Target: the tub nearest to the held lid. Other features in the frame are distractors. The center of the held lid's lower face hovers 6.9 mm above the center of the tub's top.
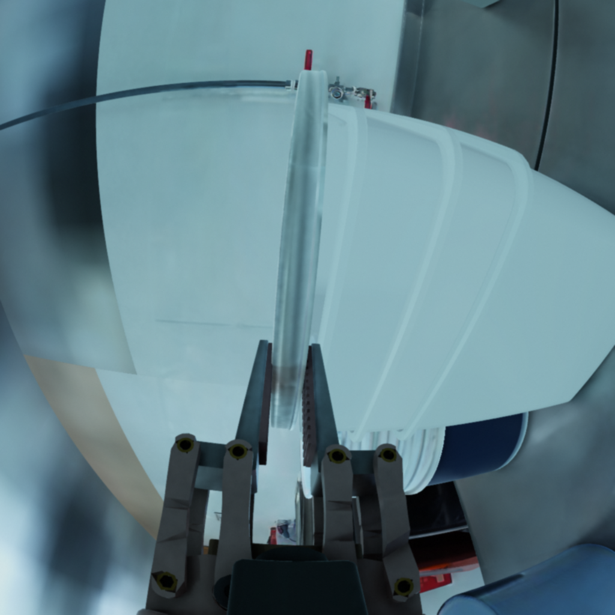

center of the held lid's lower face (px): (302, 249)
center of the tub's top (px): (310, 249)
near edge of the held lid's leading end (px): (319, 252)
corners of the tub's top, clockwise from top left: (319, 101), (358, 110), (298, 451), (298, 286)
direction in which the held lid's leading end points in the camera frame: [0.99, 0.08, 0.08]
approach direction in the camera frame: [0.99, 0.07, 0.08]
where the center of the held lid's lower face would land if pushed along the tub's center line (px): (310, 250)

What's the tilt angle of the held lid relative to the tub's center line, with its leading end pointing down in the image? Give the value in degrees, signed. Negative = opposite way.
0

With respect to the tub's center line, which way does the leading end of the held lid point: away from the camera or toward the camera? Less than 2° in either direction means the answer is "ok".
ok
